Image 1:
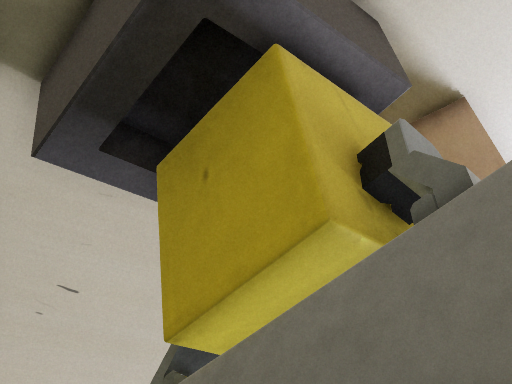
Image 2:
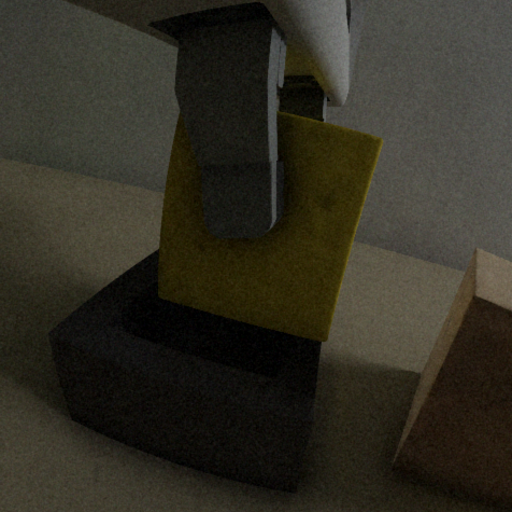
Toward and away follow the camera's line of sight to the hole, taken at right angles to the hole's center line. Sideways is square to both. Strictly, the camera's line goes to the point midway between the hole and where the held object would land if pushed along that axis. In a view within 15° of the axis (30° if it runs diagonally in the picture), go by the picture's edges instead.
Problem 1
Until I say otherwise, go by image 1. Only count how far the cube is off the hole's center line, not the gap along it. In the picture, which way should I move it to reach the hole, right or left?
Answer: left
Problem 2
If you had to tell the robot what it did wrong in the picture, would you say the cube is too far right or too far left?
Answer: I'd say it's too far right.
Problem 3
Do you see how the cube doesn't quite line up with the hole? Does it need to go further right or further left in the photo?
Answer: It needs to go further left.
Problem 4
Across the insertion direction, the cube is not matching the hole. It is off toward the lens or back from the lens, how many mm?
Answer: Back from the lens, 5.3 mm.
